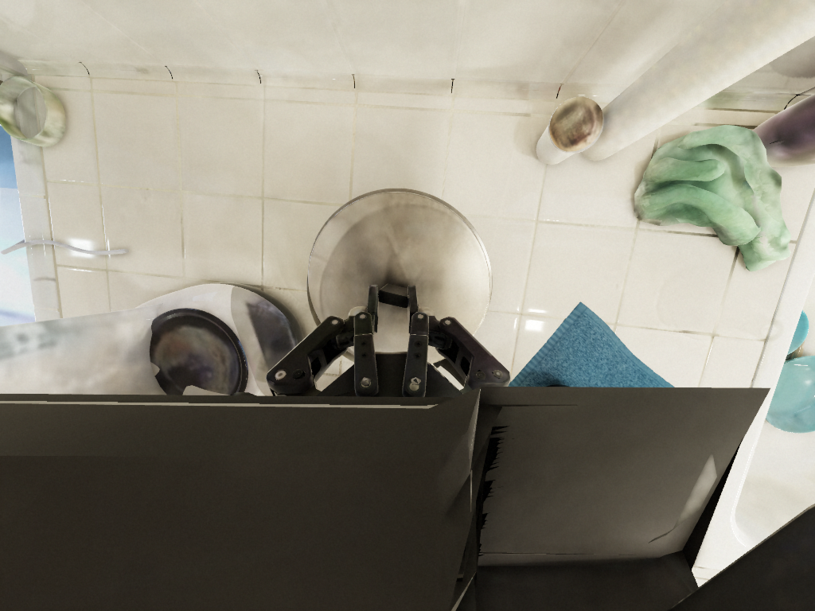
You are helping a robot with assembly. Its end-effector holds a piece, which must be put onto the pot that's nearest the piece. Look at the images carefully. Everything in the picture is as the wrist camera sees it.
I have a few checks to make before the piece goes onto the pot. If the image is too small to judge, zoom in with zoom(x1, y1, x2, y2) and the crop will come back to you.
zoom(280, 150, 640, 510)
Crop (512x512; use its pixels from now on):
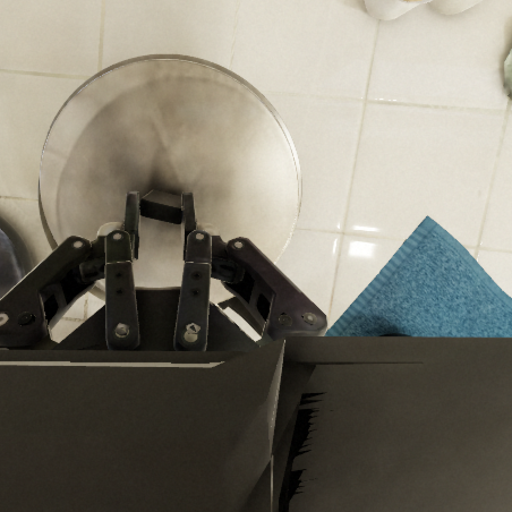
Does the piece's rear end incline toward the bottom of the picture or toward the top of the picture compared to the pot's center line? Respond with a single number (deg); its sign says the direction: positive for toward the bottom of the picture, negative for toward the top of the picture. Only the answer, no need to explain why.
+10
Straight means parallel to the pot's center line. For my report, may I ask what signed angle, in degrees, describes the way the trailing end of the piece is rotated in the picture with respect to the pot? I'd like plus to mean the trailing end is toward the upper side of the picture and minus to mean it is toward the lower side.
-10°
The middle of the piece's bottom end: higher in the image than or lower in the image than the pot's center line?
Higher
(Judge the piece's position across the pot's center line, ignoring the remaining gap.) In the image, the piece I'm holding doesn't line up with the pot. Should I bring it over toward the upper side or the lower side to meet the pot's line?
lower
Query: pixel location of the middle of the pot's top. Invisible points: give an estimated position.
[151, 201]
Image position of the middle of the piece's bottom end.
[168, 196]
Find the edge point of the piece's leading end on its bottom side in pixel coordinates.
[171, 310]
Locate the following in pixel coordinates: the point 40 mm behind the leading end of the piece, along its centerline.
[160, 213]
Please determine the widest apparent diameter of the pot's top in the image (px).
239 px
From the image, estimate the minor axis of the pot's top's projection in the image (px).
232 px
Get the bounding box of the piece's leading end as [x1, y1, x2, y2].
[40, 54, 301, 308]
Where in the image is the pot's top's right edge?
[273, 201]
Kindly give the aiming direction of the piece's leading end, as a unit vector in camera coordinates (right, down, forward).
[0.07, -0.32, 0.95]
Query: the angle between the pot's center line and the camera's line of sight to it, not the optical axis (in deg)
11°
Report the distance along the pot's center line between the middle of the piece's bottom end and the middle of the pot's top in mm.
Hard to tell when looking along the axis: about 0 to 25 mm. A look from the side would settle it.
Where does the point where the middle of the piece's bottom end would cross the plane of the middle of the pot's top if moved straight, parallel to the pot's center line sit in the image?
[171, 194]
